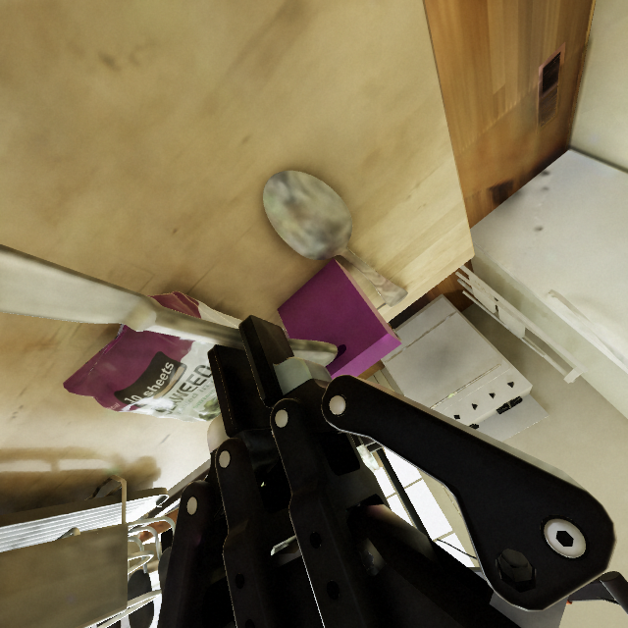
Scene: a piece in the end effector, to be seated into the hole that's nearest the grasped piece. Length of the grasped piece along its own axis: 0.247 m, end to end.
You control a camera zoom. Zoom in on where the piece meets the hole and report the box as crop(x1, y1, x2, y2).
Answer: crop(290, 310, 390, 410)
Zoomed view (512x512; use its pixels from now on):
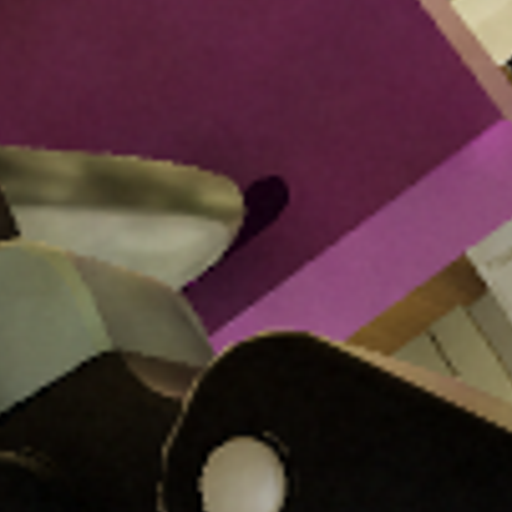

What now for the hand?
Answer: Tilt the piece's tail end 3° up in the image and 3° away from the camera, pivoting on its leading end. Move the piece 1.8 mm up in the image and 0.7 mm away from the camera. Then push it straight in.
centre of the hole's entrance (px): [205, 246]
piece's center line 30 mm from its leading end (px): [66, 228]
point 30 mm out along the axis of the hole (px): [68, 194]
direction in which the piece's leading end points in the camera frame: [0.53, 0.25, 0.81]
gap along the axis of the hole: 1.4 mm
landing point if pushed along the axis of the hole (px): [205, 261]
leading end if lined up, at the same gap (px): [200, 244]
